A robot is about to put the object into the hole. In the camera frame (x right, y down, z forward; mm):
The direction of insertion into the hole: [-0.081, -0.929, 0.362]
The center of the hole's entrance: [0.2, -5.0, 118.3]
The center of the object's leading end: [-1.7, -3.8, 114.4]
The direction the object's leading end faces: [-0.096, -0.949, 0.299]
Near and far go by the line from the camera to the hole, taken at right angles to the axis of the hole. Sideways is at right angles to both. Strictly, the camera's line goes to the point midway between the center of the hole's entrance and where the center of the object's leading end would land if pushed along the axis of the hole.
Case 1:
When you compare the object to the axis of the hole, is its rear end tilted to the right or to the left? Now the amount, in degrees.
Right, 0.8 deg

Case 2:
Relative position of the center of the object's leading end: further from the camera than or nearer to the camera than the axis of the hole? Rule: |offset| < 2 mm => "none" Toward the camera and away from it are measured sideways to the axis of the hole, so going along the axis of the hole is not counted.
Nearer

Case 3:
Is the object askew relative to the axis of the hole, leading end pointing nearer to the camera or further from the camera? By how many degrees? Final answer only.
Nearer, 3.8 deg

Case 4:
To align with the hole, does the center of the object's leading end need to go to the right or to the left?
Right
